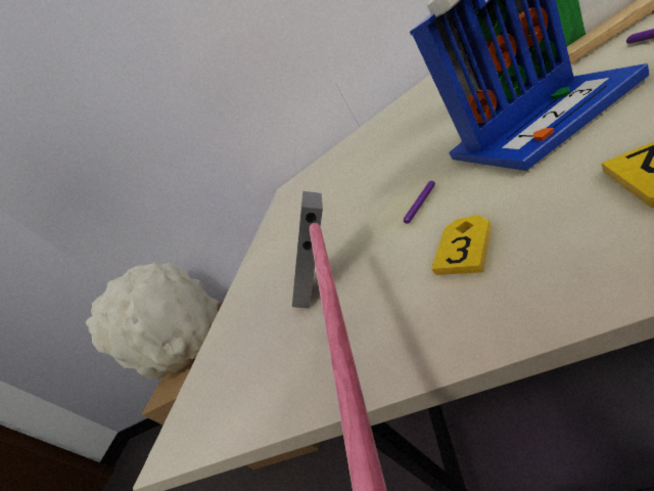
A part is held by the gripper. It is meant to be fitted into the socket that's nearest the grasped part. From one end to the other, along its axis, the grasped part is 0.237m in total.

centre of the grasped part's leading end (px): (314,224)
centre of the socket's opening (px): (311,217)
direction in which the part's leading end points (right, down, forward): [-0.13, -0.48, 0.87]
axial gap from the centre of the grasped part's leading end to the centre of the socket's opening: 14.3 mm
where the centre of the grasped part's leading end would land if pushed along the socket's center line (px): (314,217)

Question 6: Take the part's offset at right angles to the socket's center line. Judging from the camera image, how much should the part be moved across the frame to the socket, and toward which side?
2.7 mm toward the left

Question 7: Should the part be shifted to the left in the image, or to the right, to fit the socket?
It should be shifted to the left.

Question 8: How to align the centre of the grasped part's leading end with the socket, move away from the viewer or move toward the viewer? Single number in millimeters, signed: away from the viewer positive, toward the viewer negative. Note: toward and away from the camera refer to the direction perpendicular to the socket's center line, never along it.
+0.2

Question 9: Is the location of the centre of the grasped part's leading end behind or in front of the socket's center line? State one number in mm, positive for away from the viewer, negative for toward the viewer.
-0.2

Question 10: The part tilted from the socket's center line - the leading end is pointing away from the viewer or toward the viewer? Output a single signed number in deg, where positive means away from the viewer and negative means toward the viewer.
+1
